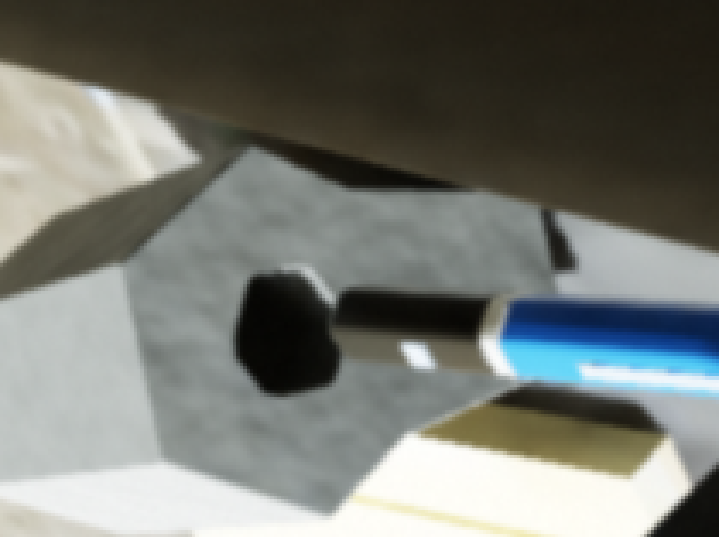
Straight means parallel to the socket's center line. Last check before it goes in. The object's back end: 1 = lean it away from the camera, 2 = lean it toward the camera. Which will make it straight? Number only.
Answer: 2
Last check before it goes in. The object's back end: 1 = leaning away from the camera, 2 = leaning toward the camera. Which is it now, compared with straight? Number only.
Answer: 1
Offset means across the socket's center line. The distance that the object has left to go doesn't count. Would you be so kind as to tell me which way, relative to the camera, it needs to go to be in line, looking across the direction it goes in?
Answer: Toward the camera
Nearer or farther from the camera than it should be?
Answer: farther
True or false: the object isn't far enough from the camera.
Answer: False
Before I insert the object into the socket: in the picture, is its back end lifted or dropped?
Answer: Dropped
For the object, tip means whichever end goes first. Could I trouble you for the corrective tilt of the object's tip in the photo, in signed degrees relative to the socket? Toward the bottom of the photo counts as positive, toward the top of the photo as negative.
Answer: +10°
